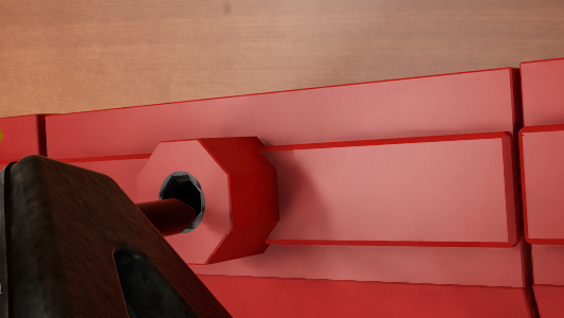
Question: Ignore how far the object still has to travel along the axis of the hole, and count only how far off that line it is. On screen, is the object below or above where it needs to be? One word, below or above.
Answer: below

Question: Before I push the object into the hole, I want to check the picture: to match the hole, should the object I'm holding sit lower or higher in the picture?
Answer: higher

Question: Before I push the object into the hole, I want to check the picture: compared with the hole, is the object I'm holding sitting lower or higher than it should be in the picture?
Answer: lower

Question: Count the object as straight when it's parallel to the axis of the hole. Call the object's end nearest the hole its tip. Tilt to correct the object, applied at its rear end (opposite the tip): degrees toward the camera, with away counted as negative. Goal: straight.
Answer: -14°

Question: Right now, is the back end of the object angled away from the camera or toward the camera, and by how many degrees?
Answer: Toward the camera, 14 degrees

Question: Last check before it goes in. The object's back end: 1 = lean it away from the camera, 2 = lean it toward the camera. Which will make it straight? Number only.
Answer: 1

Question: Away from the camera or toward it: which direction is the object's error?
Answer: Toward the camera.

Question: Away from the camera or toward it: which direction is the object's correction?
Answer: Away from the camera.

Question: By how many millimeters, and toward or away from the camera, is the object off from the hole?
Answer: 3.3 mm toward the camera.
